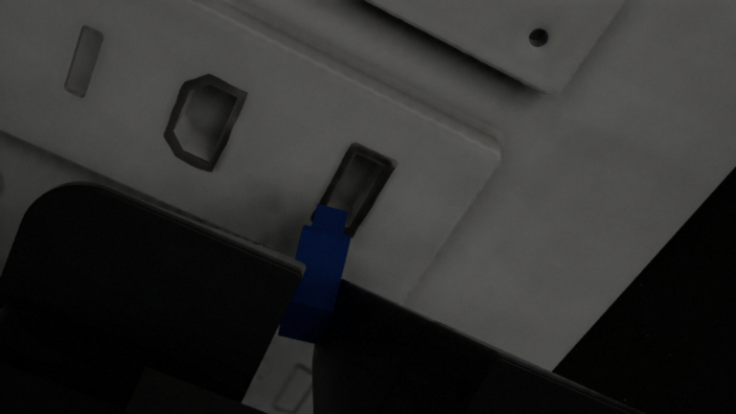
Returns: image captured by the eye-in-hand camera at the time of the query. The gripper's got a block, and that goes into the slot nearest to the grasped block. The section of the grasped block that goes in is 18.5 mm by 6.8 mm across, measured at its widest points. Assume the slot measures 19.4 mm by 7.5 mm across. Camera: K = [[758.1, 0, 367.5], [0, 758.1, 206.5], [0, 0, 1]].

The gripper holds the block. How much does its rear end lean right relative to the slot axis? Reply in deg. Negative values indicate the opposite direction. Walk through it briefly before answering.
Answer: Leading end at (325, 240)
20 mm back along its center line: (310, 302)
If it were straight, that would be at (313, 297)
The difference has a component of 2.3 px left
At about 5.03 px/mm, that's 2.3 / 5.03 = 0.5 mm
Its rear end leans asin(0.5 / 20) = 1° that way, so its leading end points right
So: -1
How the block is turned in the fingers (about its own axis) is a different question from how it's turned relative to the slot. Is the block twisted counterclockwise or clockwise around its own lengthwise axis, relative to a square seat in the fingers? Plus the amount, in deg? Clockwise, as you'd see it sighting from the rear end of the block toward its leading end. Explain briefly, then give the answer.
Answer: Across its leading end, its midline runs from (310, 236) to (340, 243)
Square in the fingers, that would run from (311, 234) to (339, 246)
So it's rolled about 13° counterclockwise
So: 13° counterclockwise
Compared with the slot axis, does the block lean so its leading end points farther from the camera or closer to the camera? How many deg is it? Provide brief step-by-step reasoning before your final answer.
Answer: If it were straight, the block would be seen about 35° from end-on
It's seen about 39° from end-on
Its rear end leans 39 - 35 = 4° farther from the camera, so its leading end points closer to the camera
So: 4° closer
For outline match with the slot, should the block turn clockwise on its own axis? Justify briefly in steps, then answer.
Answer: Across its leading end, its midline runs from (310, 236) to (340, 243)
Matched to the slot, that would run from (311, 234) to (338, 246)
So it's rolled about 14° counterclockwise
So: Yes
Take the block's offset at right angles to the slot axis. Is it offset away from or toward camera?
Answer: Away
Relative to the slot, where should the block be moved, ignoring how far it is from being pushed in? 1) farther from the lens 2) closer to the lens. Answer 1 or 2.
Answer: 2
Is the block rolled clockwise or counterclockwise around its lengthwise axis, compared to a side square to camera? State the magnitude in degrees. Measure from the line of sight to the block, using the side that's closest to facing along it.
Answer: 0°
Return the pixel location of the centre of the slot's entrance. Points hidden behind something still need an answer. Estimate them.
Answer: (352, 192)
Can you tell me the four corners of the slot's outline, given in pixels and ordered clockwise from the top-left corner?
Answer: (356, 152), (386, 167), (348, 230), (319, 217)
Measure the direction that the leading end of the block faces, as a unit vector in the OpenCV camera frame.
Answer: [0.10, -0.58, 0.81]
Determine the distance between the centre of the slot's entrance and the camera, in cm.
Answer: 17.4 cm
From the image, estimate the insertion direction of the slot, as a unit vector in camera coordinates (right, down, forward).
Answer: [0.07, -0.53, 0.85]
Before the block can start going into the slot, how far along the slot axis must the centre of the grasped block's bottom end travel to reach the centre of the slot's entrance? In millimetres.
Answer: 11.3 mm
